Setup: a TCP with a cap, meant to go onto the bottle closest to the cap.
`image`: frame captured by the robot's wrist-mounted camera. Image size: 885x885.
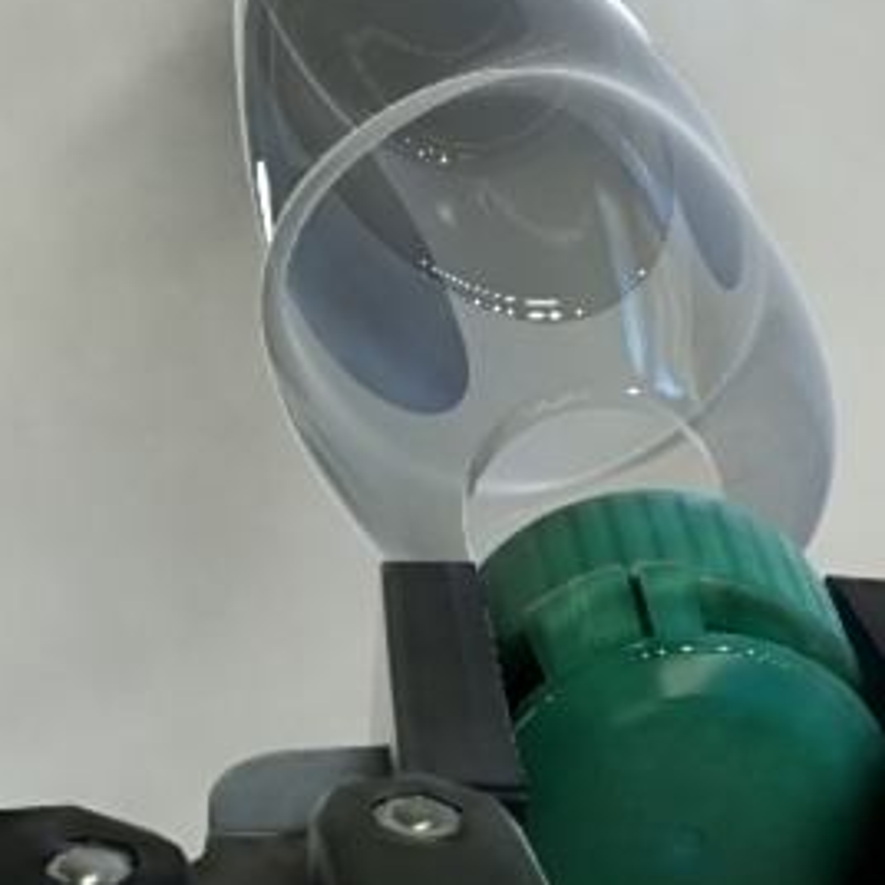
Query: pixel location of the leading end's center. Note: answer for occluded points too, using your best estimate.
(636, 663)

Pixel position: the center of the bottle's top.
(588, 503)

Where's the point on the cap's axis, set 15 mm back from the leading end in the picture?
(670, 779)

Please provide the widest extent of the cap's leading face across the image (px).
402

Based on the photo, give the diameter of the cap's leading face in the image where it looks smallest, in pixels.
336

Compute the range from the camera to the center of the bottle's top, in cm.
20.5 cm

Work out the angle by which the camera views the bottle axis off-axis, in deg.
28

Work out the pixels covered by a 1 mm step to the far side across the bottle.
9.6

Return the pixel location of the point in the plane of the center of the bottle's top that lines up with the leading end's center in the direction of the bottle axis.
(569, 444)

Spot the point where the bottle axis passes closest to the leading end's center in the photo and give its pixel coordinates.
(658, 731)

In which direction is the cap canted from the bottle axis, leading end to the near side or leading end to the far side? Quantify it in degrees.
0°

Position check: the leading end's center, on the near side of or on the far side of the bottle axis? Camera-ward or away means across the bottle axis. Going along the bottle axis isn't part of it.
near side

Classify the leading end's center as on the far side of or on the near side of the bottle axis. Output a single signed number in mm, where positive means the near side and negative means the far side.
6.3
